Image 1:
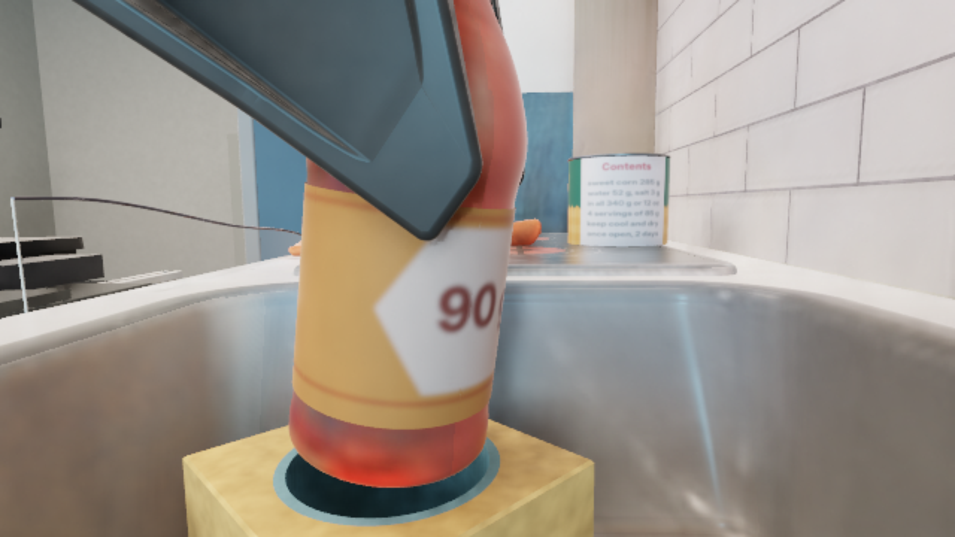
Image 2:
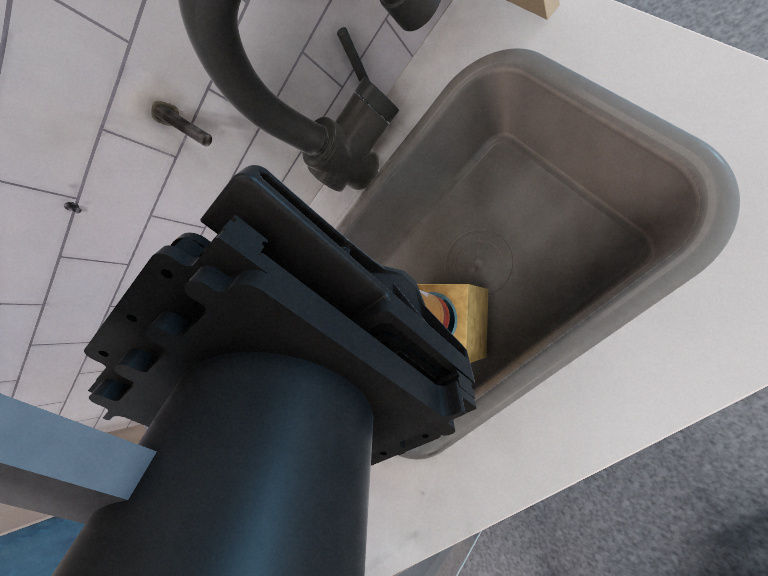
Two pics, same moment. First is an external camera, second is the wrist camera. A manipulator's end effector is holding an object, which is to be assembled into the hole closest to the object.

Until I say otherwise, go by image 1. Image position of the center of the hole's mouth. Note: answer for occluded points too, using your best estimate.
[390, 460]

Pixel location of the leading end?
[389, 436]

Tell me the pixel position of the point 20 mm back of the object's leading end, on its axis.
[399, 328]

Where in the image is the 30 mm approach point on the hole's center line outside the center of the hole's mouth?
[385, 294]

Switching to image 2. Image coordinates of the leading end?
[428, 319]

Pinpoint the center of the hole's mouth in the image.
[431, 319]

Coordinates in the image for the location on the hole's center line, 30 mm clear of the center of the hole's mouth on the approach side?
[410, 319]

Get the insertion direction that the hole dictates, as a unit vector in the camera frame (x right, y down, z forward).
[0.57, 0.08, 0.82]

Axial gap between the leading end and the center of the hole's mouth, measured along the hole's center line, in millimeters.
4 mm

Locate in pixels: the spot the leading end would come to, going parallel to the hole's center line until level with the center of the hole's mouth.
[431, 319]

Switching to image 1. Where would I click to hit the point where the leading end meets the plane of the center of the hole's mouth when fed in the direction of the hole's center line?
[390, 460]

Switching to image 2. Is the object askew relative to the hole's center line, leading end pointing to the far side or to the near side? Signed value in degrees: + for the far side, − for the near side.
-3

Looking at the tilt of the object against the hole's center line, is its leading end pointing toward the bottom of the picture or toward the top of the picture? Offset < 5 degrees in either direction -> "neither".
Down

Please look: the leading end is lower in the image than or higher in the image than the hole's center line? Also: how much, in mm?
0 mm
